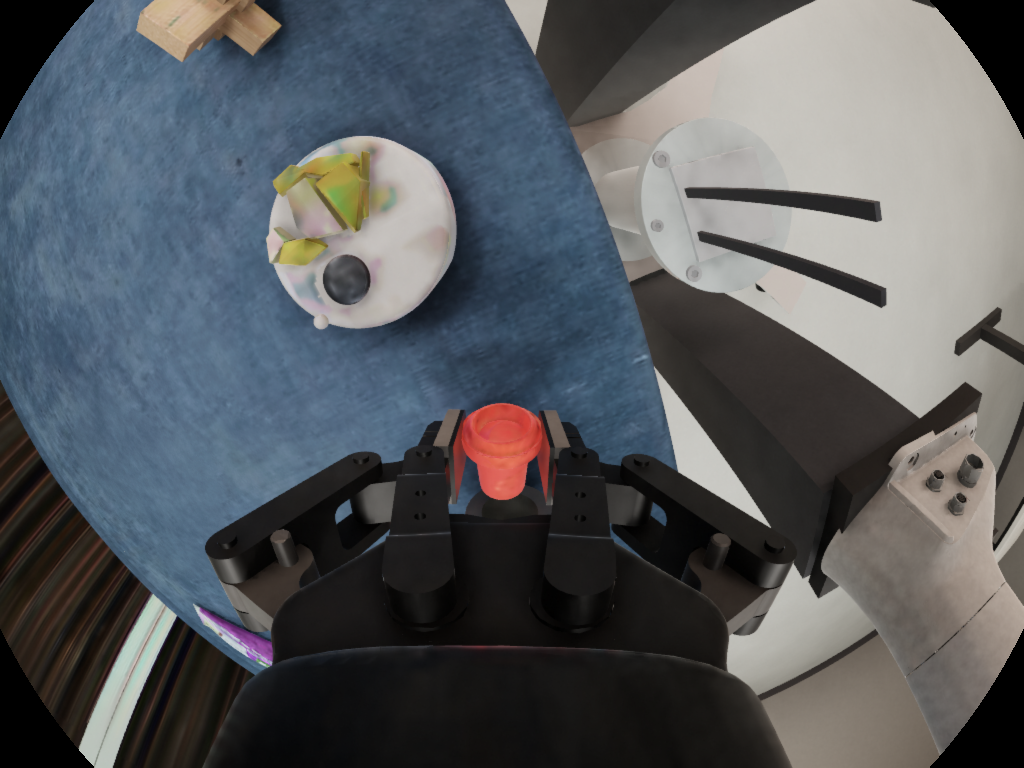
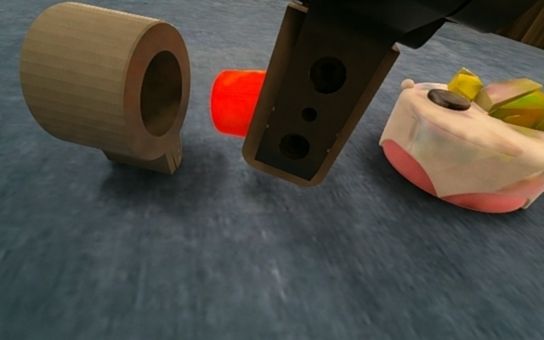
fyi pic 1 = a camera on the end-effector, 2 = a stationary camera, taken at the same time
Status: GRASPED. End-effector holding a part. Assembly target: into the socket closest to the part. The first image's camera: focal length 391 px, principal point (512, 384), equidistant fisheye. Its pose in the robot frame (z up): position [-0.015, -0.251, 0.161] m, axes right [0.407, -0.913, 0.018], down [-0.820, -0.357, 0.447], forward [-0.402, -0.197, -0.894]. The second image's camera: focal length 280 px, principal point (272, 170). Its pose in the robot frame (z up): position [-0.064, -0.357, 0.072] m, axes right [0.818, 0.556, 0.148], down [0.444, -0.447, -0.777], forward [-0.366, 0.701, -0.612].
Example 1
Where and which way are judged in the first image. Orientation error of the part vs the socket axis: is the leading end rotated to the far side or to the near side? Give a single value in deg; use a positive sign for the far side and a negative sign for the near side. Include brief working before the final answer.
If it were straight, the part would be seen about 49° from end-on
It's seen about 41° from end-on
Its back end leans 49 - 41 = 8° to the near side, so its leading end points to the far side
=> 8

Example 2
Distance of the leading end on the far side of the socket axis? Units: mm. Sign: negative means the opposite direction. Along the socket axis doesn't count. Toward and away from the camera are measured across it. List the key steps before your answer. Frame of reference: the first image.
The first image: leading end at (502, 485), socket at (509, 511)
The second image: leading end at (219, 102), socket at (164, 95)
Let g be the gap along the axis, d the offset away from the first image's camera, and s the offset to the right in the first image
s ≈ -3.1 mm
In the first image it looks 11.5 mm out along the axis: 0.7 g + 0.71 d + 0.01 s = 11.5
In the second image it looks -1.6 mm across the axis (down is positive): 0.88 d + 0.47 s = -1.6
Solving: g = 16.6 mm, d = -0.2 mm
=> -0.2

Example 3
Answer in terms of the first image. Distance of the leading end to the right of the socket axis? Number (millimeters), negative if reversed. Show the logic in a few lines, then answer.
Leading end at (502, 485), socket at (509, 511)
Gap along the axis ≈ 16.6 mm
Pushed straight in, it lands at (503, 511)
Its miss has a component of 6.8 px left
Scale that way ≈ 2.19 px/mm
Offset = 6.8 / 2.19 = 3.1 mm
=> -3.1
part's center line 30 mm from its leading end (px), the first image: (501, 433)
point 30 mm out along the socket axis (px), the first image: (509, 460)
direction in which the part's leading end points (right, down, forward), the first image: [-0.01, 0.83, 0.56]
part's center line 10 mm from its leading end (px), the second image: (250, 105)
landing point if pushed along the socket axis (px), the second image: (168, 91)

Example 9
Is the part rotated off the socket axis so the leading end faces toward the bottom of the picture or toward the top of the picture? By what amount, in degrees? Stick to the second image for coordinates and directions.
down, 7°

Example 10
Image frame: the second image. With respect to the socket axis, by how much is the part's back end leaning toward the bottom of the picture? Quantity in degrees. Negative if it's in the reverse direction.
-7
